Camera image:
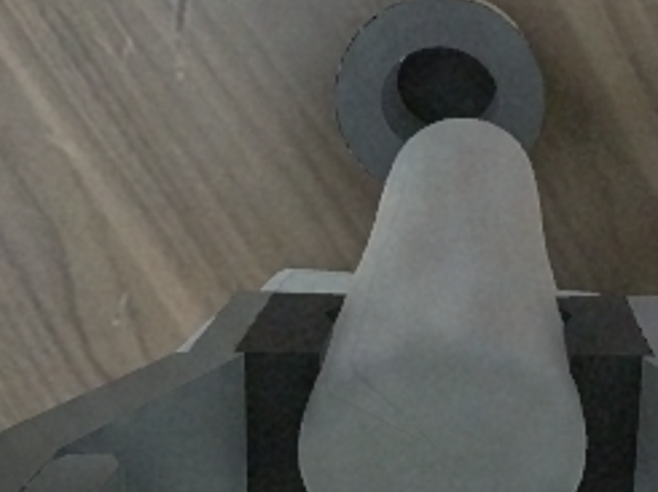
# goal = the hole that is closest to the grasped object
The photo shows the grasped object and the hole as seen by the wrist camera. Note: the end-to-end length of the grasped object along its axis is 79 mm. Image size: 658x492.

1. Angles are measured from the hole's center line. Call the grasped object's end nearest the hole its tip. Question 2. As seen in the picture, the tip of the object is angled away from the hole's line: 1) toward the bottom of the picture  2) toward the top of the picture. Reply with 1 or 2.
2

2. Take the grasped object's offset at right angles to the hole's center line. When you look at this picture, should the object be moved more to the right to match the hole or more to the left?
left

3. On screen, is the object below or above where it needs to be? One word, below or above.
below

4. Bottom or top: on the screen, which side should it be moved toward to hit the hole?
top
